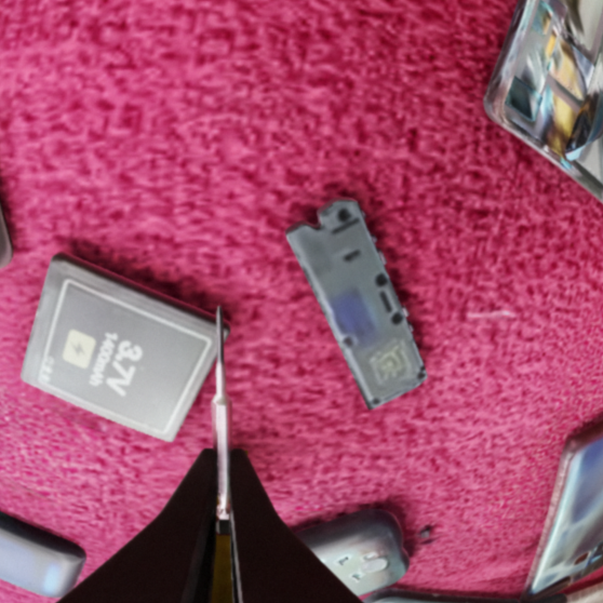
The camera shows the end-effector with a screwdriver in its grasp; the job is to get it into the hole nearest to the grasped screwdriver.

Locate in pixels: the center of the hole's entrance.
[223, 526]

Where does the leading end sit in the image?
[224, 515]

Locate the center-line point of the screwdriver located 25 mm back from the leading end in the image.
[222, 449]

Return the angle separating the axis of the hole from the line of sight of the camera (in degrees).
38

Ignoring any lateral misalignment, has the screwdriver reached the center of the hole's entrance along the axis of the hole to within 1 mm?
No

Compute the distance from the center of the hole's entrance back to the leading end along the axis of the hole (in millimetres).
8.6

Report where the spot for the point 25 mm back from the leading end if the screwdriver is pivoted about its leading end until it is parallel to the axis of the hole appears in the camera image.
[222, 449]

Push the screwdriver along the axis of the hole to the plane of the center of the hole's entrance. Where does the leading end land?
[225, 533]

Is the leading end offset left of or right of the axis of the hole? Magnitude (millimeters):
0.3 mm right

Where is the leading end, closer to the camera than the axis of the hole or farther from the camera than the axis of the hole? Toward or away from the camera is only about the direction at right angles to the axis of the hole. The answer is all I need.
Closer

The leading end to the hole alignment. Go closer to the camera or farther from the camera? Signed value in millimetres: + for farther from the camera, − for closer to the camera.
2.6
